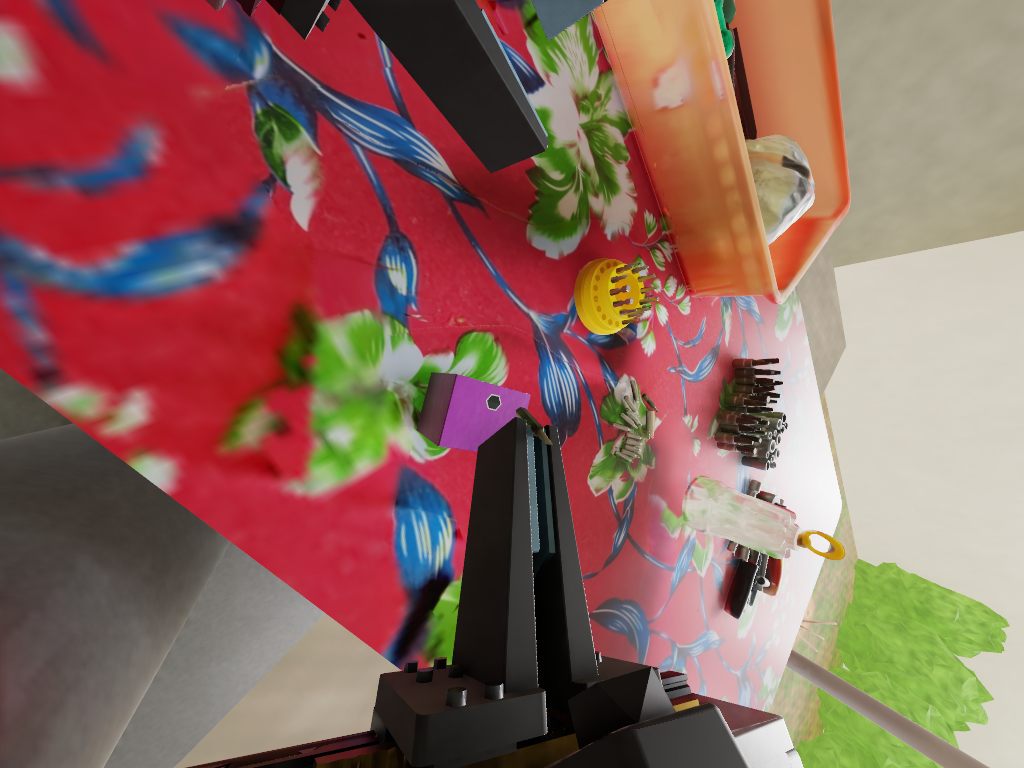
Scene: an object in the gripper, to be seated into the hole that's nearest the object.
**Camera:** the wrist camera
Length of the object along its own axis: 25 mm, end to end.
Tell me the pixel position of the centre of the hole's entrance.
[493, 402]
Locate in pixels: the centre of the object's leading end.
[520, 411]
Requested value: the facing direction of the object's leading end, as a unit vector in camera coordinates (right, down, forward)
[-0.33, -0.32, 0.89]
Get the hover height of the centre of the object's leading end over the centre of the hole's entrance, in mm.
31.5 mm
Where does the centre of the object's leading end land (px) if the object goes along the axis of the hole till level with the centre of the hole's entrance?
[485, 402]
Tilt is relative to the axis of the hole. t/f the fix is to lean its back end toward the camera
false
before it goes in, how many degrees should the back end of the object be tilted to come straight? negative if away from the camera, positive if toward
-6°
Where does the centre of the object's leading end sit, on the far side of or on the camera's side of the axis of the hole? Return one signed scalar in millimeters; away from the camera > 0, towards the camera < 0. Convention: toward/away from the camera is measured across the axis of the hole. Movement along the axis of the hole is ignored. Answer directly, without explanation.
-4.5
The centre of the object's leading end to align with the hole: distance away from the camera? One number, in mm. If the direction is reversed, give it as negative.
4.5
